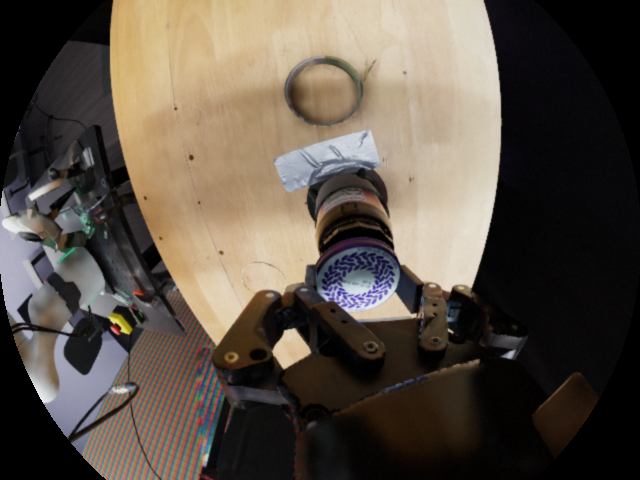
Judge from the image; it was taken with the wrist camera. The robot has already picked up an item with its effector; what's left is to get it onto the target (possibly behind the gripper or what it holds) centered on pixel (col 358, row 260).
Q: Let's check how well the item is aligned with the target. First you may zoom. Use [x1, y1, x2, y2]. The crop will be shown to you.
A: [290, 190, 430, 330]
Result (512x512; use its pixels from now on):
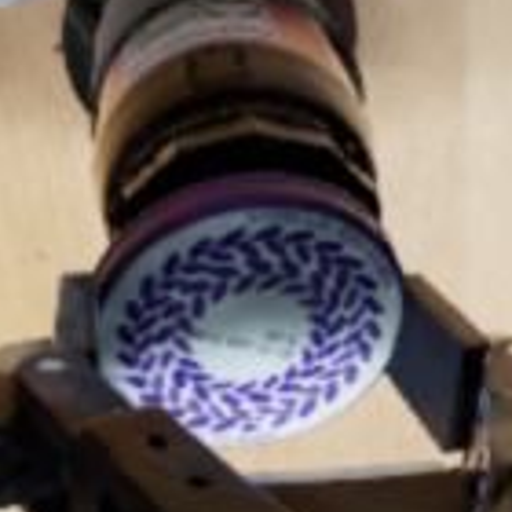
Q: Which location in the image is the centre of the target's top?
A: (249, 257)
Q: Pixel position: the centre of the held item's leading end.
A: (245, 312)
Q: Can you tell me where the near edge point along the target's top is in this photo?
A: (231, 133)
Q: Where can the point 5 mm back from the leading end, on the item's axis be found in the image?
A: (249, 327)
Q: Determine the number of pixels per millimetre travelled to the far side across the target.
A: 3.8
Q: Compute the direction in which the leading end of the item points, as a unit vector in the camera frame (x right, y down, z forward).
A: [-0.02, -0.49, 0.87]
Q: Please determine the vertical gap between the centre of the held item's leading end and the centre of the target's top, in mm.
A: 10.8 mm
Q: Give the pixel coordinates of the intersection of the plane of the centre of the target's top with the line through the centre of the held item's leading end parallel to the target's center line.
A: (241, 280)
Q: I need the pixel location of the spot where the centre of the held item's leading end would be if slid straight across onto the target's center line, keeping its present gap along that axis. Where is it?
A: (254, 288)
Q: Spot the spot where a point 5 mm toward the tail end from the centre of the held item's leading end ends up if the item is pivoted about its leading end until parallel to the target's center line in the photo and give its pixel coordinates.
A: (247, 327)
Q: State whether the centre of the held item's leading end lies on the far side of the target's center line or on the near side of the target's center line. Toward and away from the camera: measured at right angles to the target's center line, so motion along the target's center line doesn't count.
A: far side
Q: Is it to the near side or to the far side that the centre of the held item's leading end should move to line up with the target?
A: near side
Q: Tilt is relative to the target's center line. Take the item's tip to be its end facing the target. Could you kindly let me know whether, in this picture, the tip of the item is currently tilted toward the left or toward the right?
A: The tip is tilted toward the left.
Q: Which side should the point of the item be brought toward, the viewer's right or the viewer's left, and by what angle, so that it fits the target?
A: The viewer's right, 4°
